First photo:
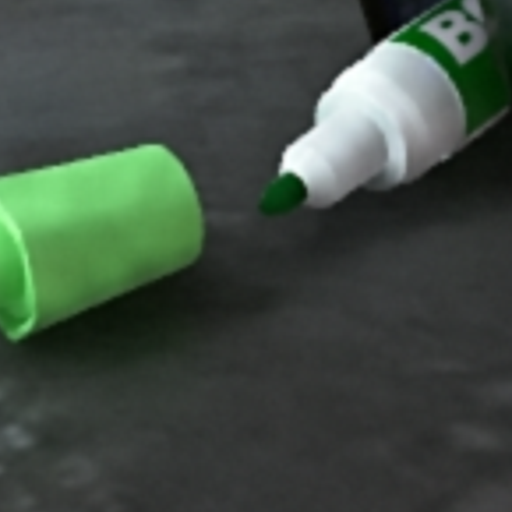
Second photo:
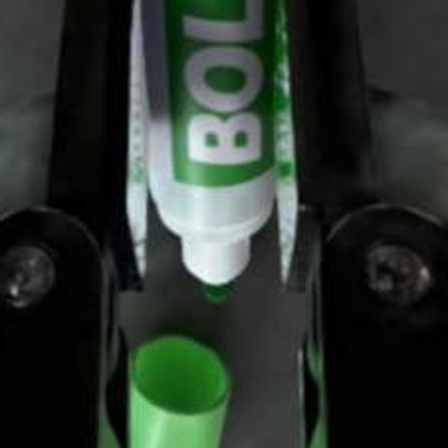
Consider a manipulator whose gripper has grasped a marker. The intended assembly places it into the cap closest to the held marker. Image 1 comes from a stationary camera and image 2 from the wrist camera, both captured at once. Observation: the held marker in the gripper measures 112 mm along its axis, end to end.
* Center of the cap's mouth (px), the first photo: (168, 205)
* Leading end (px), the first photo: (263, 210)
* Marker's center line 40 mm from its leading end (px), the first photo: (454, 71)
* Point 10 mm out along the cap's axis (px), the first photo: (236, 182)
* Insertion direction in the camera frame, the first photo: [-0.82, 0.26, -0.51]
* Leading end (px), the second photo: (217, 299)
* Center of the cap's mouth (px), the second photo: (180, 373)
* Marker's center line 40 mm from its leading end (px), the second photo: (211, 75)
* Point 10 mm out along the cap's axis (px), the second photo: (193, 323)
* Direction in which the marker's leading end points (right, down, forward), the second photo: [0.04, 0.83, 0.56]
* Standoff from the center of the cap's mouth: 1.23 cm
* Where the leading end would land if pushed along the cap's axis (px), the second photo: (200, 360)
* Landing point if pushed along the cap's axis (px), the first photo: (180, 238)

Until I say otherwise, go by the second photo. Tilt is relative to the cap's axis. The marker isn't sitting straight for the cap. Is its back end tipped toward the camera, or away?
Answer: Toward

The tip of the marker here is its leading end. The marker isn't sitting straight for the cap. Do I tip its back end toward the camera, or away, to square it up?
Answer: Away

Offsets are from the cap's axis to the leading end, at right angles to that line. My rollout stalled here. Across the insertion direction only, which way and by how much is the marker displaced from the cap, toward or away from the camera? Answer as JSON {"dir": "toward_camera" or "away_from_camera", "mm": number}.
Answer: {"dir": "away_from_camera", "mm": 3.6}

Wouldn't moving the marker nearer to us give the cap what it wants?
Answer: Yes

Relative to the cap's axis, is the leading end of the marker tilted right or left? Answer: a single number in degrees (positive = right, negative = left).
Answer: 11

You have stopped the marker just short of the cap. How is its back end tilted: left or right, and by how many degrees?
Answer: Left, 11°

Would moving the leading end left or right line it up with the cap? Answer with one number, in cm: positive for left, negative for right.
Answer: 0.23

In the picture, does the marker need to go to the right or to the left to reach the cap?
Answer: It needs to go to the left.

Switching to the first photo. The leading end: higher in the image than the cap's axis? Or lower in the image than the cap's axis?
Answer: Lower

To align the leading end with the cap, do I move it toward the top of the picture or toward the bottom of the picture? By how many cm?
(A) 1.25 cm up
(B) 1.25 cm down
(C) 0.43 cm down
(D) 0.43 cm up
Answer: D
